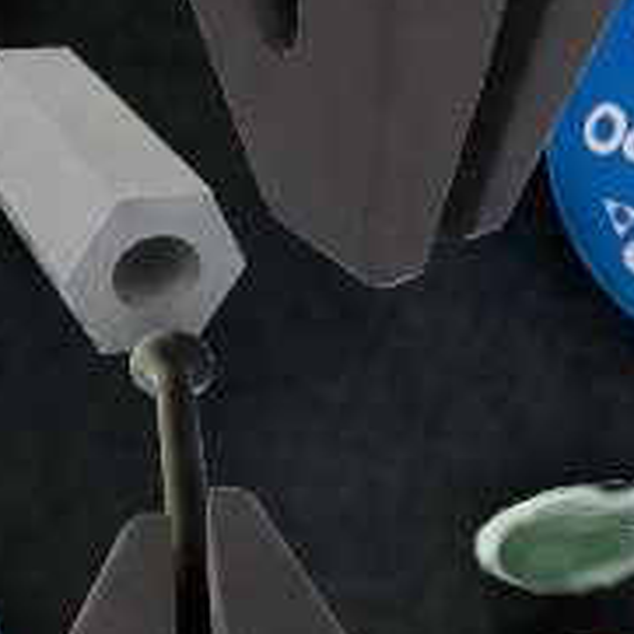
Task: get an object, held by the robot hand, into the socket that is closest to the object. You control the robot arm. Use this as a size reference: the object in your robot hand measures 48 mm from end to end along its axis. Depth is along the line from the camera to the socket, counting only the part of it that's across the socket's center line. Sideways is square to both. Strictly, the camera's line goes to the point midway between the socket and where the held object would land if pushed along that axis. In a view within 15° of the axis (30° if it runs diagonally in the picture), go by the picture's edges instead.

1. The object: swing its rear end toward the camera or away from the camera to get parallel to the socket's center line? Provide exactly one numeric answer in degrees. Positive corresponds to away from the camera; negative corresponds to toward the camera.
14
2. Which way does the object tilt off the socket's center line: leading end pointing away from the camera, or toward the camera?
away
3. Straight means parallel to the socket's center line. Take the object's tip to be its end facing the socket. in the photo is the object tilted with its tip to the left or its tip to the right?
right
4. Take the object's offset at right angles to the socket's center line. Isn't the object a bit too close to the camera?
No
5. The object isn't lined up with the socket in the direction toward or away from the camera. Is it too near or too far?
Too far
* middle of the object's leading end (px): (172, 359)
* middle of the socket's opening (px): (157, 273)
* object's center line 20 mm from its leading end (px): (176, 481)
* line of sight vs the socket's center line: 36 degrees
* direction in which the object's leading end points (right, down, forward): [0.00, -0.34, 0.94]
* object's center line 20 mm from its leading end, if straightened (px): (262, 477)
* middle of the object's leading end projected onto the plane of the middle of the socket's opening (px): (161, 345)
